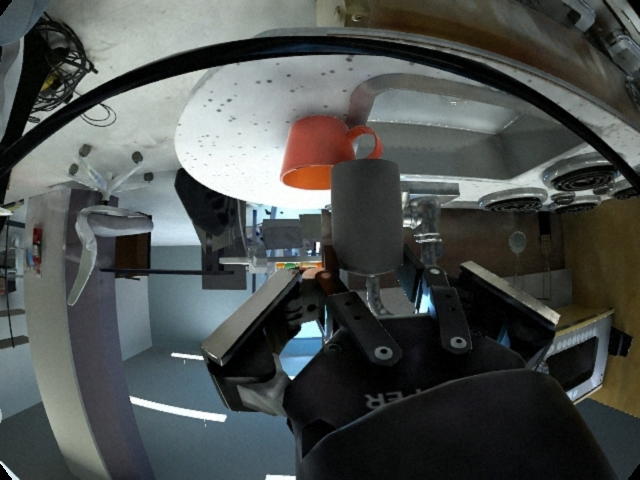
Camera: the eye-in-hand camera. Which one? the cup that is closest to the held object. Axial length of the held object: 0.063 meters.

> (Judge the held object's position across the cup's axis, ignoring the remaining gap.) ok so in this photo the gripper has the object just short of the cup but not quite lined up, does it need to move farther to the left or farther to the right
farther to the left
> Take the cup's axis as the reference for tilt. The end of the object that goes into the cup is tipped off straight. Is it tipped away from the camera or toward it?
toward
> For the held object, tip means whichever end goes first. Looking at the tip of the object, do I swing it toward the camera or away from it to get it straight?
Away
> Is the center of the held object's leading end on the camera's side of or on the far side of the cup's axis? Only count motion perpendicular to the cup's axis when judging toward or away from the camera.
camera's side
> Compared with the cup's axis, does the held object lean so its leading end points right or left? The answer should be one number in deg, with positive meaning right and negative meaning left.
0
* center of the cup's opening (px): [320, 179]
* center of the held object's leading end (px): [364, 169]
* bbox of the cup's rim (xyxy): [282, 166, 357, 189]
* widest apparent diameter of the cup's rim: 75 px
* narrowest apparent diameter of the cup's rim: 24 px
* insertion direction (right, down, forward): [-0.03, -0.99, 0.10]
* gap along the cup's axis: 3 mm
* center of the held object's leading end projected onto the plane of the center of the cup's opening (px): [364, 164]
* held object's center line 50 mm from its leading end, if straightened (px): [369, 250]
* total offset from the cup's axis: 40 mm
